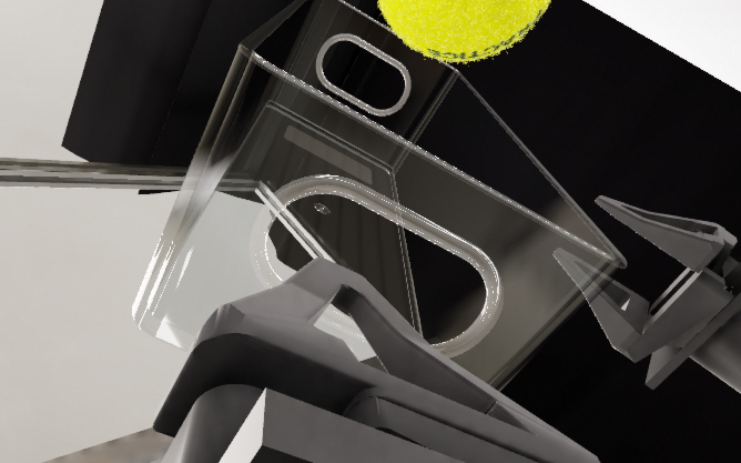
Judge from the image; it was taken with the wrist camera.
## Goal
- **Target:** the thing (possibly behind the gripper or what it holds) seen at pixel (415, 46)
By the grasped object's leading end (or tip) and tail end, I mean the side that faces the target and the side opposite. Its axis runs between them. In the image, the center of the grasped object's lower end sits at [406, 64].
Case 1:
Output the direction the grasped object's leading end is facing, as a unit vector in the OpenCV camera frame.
[0.48, -0.77, -0.43]

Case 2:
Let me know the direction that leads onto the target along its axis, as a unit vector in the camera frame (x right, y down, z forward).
[0.47, -0.74, -0.48]

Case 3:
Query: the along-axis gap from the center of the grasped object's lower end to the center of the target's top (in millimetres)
7.4

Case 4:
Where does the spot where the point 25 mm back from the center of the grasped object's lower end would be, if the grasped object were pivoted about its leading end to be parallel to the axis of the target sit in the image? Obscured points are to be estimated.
[374, 119]

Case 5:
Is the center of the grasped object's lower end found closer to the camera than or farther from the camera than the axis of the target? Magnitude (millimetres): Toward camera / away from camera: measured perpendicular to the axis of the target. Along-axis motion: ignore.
Can't tell exactly from this view: probably between 8.0 mm closer and 6.0 mm farther. A closer look or another angle would help.

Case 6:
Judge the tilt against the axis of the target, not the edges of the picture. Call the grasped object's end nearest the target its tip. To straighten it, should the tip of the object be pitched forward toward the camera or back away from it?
The tip should be pitched forward toward the camera.

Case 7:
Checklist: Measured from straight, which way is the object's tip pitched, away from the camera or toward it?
The tip is pitched 3° away from the camera.

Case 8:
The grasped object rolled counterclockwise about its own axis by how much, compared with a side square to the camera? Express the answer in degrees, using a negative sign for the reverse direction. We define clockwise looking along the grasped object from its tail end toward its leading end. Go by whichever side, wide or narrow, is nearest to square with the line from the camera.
-9

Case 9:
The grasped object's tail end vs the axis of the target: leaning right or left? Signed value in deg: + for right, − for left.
0
